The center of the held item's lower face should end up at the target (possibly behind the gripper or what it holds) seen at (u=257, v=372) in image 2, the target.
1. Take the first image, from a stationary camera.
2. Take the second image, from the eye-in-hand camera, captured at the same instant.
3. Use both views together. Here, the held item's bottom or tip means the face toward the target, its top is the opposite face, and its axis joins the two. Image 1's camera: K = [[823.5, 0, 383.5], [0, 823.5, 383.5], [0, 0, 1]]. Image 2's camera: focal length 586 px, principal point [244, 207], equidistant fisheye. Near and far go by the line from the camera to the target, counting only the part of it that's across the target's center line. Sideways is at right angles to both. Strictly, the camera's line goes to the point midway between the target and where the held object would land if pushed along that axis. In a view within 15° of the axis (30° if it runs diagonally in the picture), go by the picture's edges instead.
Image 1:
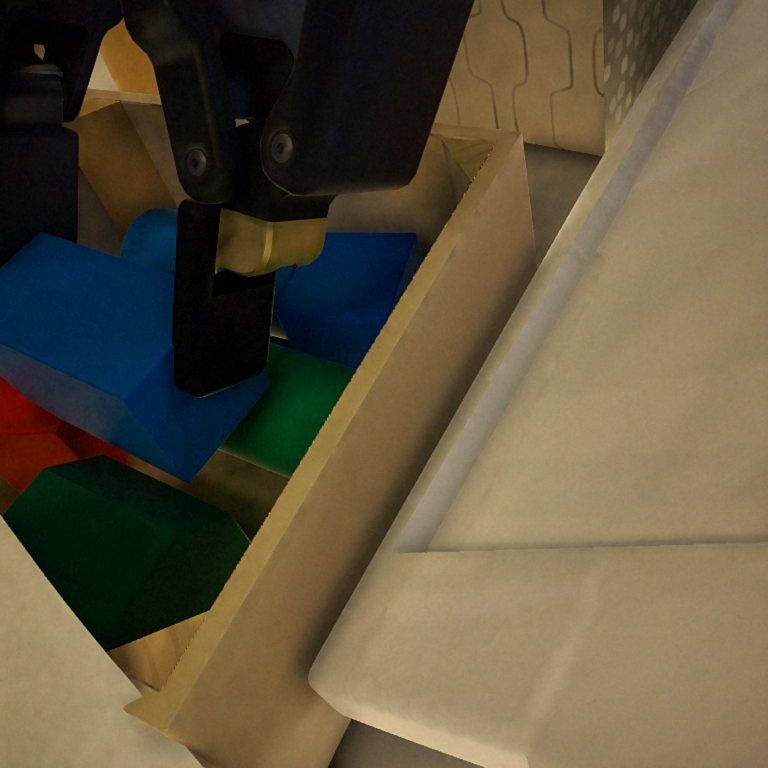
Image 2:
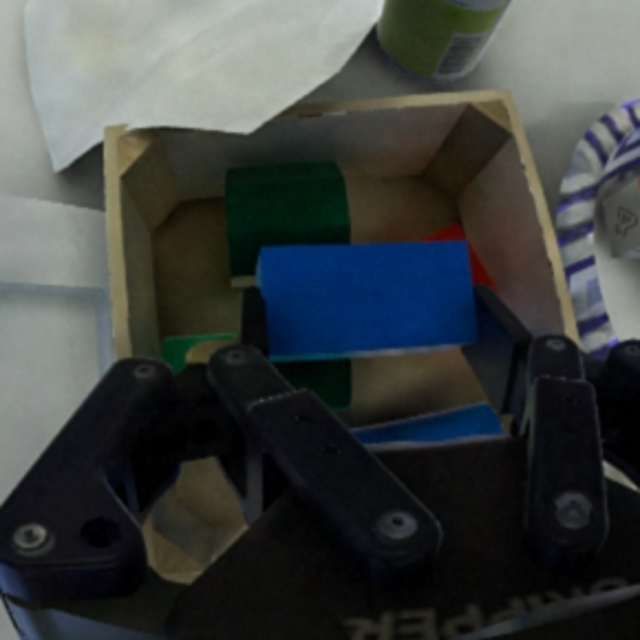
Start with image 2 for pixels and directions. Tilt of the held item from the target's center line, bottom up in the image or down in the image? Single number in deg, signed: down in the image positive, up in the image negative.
-1
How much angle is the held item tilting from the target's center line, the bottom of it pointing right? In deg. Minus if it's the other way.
-1
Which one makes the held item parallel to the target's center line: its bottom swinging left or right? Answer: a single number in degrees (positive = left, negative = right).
-1
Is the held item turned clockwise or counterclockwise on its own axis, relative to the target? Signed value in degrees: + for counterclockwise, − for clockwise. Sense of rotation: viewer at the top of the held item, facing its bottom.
-3
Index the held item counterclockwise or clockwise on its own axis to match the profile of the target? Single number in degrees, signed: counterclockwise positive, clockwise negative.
3
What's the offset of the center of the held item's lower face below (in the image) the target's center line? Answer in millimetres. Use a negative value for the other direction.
-18
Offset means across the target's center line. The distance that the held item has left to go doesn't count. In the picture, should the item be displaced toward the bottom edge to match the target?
Yes
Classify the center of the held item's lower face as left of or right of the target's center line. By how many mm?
right, 29 mm
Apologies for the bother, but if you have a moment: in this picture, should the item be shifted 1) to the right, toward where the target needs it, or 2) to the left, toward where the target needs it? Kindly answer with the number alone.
2
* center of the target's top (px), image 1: [285, 380]
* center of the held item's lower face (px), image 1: [141, 391]
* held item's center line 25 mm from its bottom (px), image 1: [86, 317]
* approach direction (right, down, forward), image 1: [0.23, 0.60, 0.76]
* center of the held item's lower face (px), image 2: [351, 311]
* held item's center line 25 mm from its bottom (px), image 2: [369, 298]
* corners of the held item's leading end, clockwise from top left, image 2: [255, 269], [434, 263], [442, 351], [258, 362]
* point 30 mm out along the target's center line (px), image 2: [261, 364]
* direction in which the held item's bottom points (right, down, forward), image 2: [-0.03, 0.32, 0.95]
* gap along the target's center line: 2 mm
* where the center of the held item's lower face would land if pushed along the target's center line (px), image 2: [349, 313]
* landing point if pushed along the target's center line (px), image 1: [145, 396]
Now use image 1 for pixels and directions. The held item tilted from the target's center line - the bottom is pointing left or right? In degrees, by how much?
left, 1 degree
